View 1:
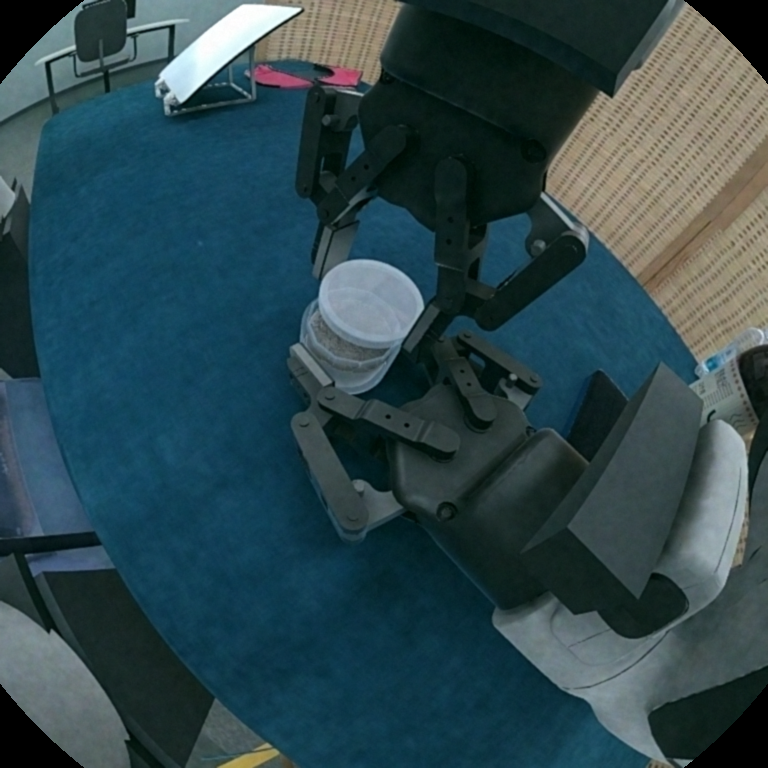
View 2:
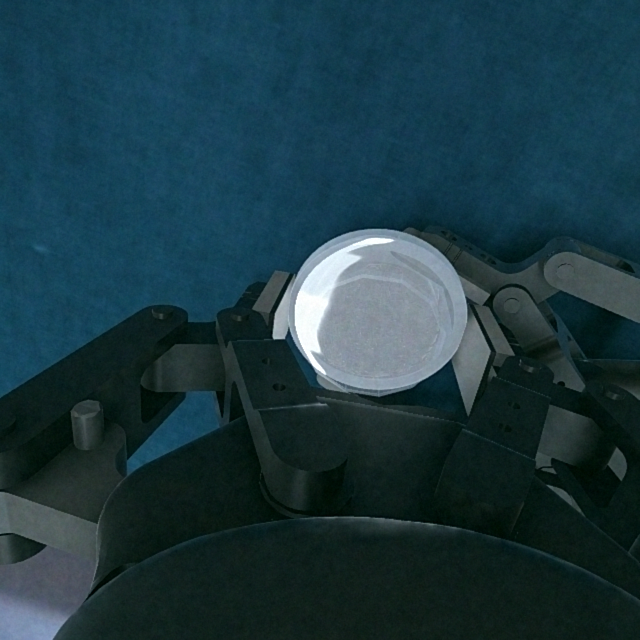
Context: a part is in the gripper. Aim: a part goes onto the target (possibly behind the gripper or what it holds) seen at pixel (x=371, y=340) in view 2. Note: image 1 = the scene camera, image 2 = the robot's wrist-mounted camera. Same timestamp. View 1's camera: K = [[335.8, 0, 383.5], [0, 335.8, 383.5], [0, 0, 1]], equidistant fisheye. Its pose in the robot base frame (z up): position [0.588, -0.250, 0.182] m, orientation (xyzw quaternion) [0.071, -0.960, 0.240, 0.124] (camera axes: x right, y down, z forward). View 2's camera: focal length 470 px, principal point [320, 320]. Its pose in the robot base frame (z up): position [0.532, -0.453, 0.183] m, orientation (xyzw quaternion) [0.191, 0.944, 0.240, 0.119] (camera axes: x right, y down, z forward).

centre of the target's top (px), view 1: [354, 322]
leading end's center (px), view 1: [370, 304]
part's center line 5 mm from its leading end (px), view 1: [372, 298]
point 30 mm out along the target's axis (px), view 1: [367, 286]
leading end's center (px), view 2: [375, 310]
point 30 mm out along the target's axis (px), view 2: [367, 390]
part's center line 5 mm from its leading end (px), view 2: [375, 318]
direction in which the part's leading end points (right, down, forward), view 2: [0.13, -0.52, 0.84]
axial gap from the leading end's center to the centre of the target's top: 4 mm
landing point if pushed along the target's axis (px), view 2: [375, 305]
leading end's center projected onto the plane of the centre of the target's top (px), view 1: [369, 308]
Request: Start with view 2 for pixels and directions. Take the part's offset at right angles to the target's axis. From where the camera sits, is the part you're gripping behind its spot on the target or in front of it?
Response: In front
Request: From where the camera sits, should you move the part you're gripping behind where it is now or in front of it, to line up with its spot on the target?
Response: Behind
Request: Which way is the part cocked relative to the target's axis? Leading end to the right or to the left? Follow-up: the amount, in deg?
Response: 0°
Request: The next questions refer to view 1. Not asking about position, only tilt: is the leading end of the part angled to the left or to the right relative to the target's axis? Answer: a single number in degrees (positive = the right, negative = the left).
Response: 0
